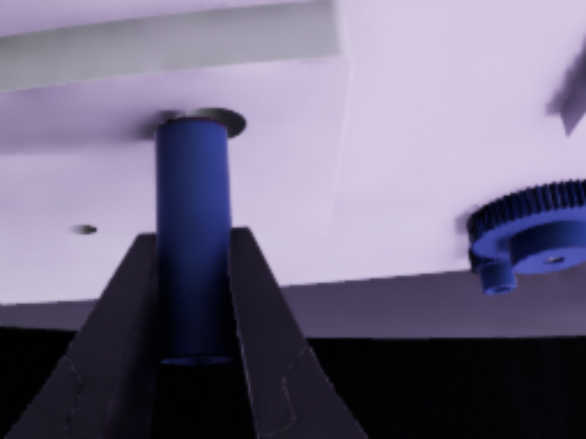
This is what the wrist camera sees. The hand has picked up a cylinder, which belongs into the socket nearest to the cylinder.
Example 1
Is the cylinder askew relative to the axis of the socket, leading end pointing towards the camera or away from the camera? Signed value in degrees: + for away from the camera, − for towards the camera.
-3.7
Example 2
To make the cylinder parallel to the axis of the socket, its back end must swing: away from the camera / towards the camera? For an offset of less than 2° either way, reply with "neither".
towards
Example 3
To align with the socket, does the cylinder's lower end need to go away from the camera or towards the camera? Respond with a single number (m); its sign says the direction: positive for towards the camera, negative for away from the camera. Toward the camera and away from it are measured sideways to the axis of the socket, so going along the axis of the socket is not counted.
-0.0026
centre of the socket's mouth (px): (207, 126)
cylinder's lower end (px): (190, 130)
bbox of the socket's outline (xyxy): [169, 108, 246, 143]
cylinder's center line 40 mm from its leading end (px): (197, 315)
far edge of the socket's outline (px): (208, 143)
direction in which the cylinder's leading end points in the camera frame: [-0.03, -0.96, 0.29]
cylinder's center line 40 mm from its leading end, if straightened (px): (199, 313)
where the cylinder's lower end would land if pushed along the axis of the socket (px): (190, 122)
